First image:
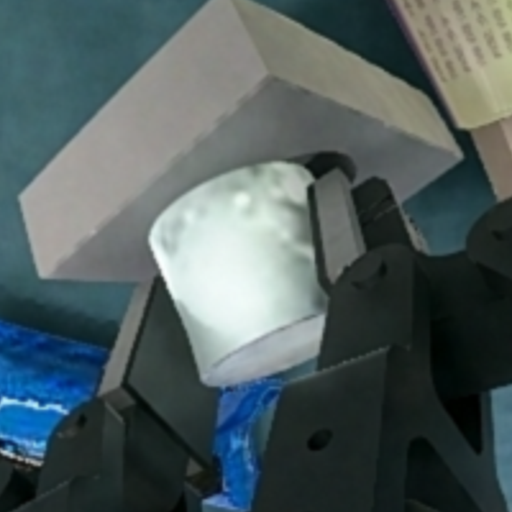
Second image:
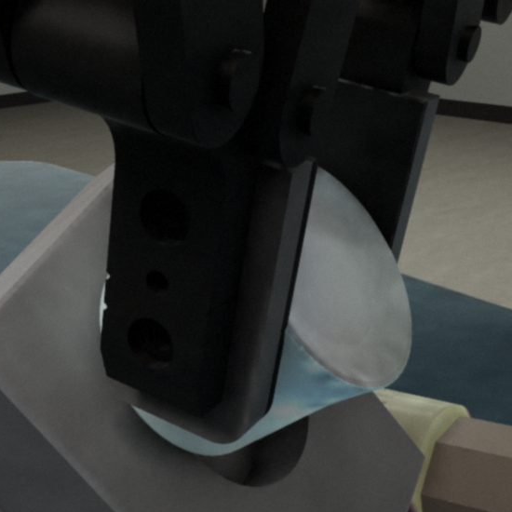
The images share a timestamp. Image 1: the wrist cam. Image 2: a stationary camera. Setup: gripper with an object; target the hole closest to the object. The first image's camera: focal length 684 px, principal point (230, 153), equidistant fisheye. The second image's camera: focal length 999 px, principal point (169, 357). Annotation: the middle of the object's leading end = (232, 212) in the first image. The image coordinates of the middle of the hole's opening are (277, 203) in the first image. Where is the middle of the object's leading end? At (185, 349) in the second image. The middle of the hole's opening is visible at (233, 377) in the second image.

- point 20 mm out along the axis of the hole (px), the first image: (317, 289)
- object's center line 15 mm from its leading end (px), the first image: (260, 279)
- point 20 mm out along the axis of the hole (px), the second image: (330, 332)
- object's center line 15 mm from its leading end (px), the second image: (256, 311)
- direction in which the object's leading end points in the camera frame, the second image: [-0.67, 0.36, 0.66]
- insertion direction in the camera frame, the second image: [-0.67, 0.34, 0.66]
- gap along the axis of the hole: 0.3 mm
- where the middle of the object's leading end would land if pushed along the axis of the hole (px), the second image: (184, 350)
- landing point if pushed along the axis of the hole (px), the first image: (231, 211)
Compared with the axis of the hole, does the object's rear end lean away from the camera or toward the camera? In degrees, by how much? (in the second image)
1° away
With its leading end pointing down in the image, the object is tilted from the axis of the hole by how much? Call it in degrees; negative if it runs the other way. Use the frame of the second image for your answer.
1
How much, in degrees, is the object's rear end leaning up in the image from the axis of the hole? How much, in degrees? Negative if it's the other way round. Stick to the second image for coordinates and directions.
1
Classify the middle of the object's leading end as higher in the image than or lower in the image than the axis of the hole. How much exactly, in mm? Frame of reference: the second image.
7.3 mm higher
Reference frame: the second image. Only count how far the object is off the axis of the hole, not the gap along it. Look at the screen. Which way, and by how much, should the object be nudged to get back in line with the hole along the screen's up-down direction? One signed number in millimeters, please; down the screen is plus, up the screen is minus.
+7.3 mm
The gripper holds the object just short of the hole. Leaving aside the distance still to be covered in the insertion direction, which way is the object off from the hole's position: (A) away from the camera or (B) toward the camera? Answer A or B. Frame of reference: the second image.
B
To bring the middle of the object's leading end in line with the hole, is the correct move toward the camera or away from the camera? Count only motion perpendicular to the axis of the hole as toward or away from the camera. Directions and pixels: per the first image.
away
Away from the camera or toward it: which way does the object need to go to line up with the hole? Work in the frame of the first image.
away
